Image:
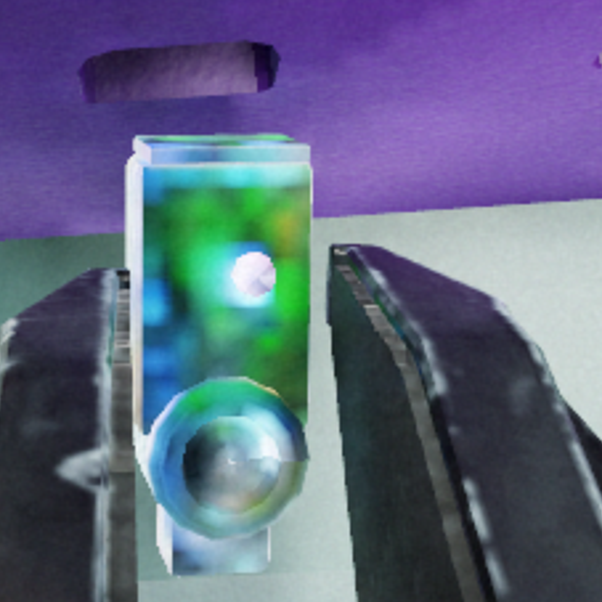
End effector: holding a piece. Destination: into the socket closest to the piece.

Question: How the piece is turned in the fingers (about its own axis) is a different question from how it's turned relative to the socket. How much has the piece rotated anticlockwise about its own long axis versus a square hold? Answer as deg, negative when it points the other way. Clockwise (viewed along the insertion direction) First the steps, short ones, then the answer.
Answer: Across its leading end, its midline runs from (136, 141) to (301, 138)
Square in the fingers, that would run from (135, 139) to (303, 140)
So it's rolled about 8° clockwise
Answer: -8

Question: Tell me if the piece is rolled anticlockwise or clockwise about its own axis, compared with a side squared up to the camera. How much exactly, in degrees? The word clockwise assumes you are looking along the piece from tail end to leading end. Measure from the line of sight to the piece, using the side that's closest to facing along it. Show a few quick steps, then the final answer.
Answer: Across its leading end, its midline runs from (136, 141) to (301, 138)
Square to the camera, that would run from (135, 139) to (304, 140)
So it's rolled about 12° clockwise
Answer: 12 degrees clockwise

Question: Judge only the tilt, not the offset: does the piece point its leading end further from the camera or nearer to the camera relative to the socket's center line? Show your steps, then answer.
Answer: If it were straight, the piece would be seen about 72° from end-on
It's seen about 96° from end-on
Its tail end leans 96 - 72 = 24° further from the camera, so its leading end points nearer to the camera
Answer: Nearer

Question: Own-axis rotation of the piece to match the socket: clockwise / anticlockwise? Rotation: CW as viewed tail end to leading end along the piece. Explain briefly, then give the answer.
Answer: Across its leading end, its midline runs from (136, 141) to (301, 138)
Matched to the socket, that would run from (135, 139) to (303, 140)
So it's rolled about 8° clockwise
Answer: Anticlockwise

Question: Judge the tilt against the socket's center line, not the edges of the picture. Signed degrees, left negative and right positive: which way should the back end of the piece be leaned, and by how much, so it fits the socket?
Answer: +5°

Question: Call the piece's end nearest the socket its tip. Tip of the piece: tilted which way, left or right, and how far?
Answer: 5° to the right

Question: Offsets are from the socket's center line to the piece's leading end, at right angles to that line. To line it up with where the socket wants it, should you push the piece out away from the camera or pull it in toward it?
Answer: Pull in

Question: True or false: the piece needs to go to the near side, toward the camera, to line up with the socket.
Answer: True

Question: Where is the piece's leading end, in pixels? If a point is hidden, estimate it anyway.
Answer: (219, 140)

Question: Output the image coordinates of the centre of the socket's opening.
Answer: (178, 72)

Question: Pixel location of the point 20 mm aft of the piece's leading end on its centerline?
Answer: (217, 404)

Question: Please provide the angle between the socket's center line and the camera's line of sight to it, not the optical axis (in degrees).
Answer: 69

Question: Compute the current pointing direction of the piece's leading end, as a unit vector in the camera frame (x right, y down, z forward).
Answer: [0.00, -1.00, -0.10]

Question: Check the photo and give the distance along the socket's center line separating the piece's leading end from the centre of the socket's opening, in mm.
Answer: 4.0

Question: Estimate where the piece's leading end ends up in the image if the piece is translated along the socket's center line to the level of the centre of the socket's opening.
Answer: (214, 89)

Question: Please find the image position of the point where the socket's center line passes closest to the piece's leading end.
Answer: (183, 125)
